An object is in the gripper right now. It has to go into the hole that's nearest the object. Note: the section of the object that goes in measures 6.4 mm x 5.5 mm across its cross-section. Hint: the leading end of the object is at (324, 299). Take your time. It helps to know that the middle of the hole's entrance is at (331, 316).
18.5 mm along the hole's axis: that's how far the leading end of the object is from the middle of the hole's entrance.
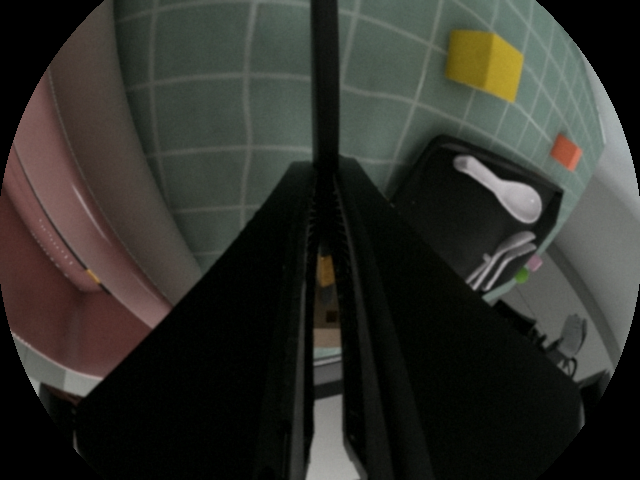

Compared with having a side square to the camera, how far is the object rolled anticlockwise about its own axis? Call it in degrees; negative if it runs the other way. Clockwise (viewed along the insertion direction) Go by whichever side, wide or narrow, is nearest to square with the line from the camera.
23

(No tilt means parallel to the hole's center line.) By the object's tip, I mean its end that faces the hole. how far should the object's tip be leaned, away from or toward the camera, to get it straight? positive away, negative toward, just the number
-2°

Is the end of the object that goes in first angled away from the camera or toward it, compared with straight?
away

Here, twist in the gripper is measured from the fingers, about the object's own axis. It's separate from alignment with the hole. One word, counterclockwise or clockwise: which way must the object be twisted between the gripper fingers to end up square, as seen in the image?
clockwise

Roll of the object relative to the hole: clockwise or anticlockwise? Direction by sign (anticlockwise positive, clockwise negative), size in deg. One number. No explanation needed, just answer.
22

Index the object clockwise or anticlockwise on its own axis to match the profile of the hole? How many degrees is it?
22 degrees clockwise

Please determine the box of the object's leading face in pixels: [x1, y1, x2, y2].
[316, 292, 333, 307]

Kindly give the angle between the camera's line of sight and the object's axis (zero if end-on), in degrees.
28

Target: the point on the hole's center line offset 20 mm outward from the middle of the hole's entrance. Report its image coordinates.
(333, 298)

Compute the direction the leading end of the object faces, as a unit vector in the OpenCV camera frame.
[0.01, 0.69, 0.73]

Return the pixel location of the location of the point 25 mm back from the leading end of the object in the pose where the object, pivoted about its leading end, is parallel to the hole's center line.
(325, 267)

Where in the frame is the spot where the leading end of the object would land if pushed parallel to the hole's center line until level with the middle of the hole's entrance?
(324, 316)
